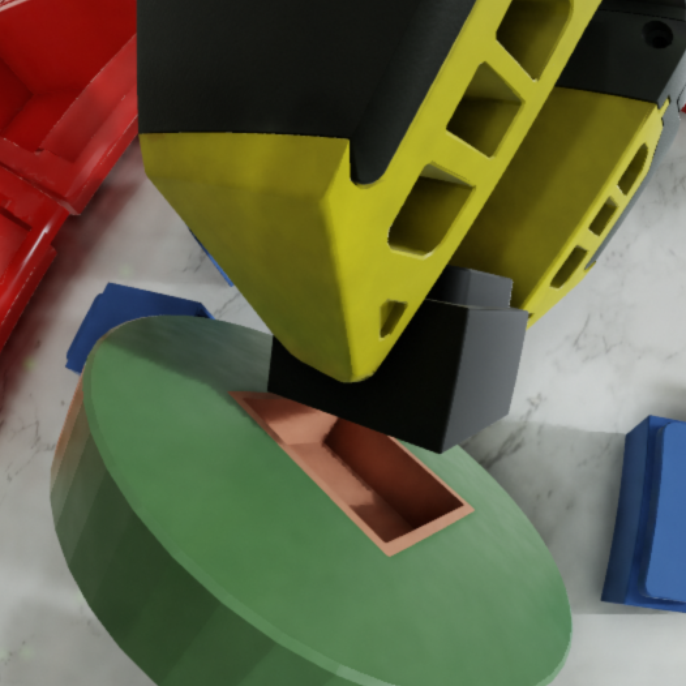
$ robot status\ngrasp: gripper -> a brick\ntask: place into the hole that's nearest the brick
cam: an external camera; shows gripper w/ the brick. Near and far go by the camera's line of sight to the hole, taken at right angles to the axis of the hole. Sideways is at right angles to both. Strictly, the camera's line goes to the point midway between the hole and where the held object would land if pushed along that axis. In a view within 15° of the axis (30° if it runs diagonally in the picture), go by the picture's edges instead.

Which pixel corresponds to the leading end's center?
[396, 403]

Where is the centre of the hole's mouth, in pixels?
[363, 456]

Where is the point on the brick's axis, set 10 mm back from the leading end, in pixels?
[406, 346]

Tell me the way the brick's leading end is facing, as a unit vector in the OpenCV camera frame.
[-0.10, 0.96, 0.27]

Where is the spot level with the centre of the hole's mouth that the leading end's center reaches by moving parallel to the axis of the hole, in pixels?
[361, 455]

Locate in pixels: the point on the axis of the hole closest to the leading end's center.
[397, 405]

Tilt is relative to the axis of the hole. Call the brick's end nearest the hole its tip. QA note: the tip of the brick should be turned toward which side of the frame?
Left

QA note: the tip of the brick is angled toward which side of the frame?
Right

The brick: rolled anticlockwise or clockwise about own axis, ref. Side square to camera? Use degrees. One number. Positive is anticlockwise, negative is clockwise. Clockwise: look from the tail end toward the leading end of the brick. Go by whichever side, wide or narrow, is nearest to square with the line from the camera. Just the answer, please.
-27
